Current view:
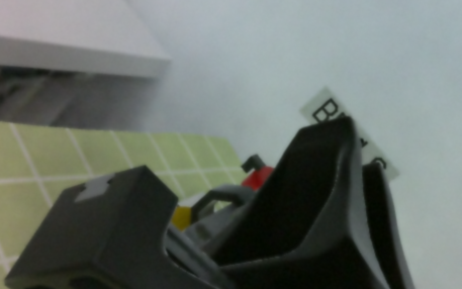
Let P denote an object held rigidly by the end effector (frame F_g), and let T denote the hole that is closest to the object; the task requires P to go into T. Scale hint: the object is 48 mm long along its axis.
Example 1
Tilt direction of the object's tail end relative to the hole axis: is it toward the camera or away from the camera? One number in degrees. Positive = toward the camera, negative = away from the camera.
-3
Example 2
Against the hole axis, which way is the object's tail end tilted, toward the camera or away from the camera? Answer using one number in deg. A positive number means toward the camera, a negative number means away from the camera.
-3
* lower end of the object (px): (230, 219)
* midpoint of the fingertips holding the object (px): (344, 149)
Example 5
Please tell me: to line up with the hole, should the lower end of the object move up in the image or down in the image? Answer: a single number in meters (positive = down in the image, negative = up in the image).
-0.0028
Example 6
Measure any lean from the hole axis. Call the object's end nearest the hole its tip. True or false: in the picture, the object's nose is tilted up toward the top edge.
True
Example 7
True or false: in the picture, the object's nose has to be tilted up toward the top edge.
False
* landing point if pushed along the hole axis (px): (211, 236)
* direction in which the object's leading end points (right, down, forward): [-0.88, 0.44, 0.20]
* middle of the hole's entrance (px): (203, 232)
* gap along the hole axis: 0.0100 m
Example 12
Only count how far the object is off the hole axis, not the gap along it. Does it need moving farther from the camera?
No.
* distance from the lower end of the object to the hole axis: 0.0036 m
